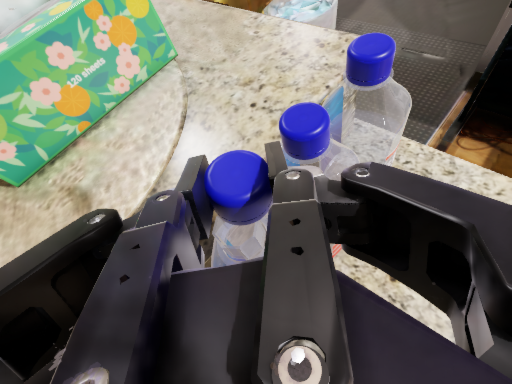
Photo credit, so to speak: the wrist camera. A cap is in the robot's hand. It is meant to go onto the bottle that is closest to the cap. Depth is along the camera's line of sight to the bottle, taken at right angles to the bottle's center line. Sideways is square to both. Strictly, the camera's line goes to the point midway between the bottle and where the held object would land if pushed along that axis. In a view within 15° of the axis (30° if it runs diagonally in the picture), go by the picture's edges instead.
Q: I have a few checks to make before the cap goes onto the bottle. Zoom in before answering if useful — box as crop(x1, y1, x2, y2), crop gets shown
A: crop(170, 120, 320, 270)
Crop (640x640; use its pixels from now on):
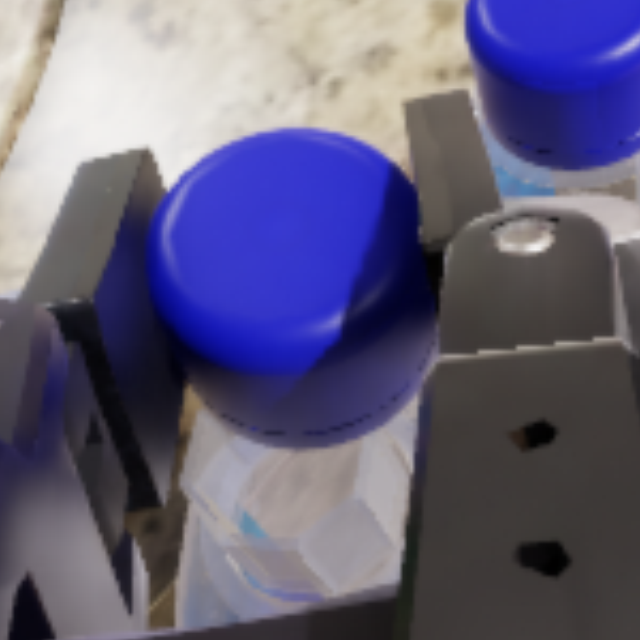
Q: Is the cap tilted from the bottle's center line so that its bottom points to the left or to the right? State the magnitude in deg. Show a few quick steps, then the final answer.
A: Bottom at (310, 332)
20 mm back along its center line: (280, 229)
If it were straight, that would be at (255, 235)
The difference has a component of 23.8 px to the right
At about 10.21 px/mm, that's 23.8 / 10.21 = 2.3 mm
Its upper end leans asin(2.3 / 20) = 7° that way, so its bottom points to the left
Answer: 7 degrees left
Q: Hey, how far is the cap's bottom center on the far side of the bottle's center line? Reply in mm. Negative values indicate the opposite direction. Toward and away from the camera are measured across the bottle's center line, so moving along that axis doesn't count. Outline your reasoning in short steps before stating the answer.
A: Bottom at (310, 332), bottle at (277, 453)
Gap along the axis ≈ 7.1 mm
Pushed straight on, it lands at (327, 361)
Its miss has a component of 49.5 px further from the camera
Scale that way ≈ 7.45 px/mm
Offset = 49.5 / 7.45 = 6.6 mm
Answer: 6.6
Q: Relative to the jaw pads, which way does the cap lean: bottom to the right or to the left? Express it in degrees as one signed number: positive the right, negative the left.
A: -1
